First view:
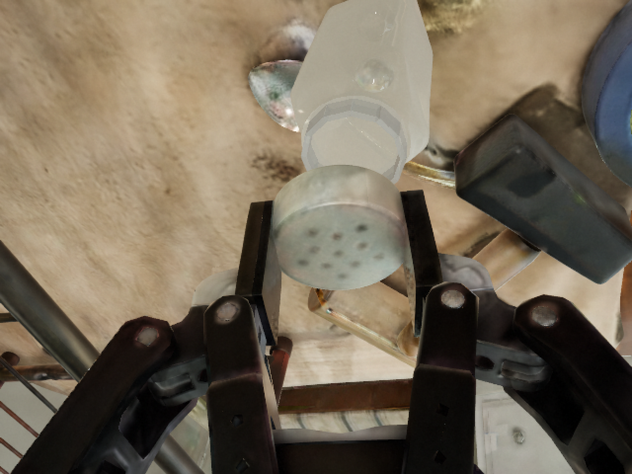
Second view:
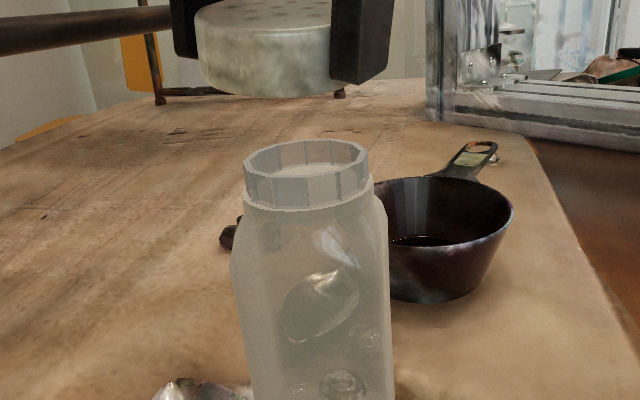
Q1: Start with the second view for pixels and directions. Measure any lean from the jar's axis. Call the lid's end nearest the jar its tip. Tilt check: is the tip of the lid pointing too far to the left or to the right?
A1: left
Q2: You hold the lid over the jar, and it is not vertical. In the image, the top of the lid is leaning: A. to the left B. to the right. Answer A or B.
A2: B
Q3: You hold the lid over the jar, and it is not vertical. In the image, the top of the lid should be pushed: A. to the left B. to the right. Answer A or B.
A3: A
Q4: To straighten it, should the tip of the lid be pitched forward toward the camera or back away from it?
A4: The tip should be pitched forward toward the camera.
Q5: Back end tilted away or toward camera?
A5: toward
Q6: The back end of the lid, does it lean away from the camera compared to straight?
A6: No
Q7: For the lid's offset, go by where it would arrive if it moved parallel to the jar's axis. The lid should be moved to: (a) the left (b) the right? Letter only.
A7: b
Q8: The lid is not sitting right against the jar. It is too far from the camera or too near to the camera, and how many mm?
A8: Too near to the camera, by 2.5 mm.
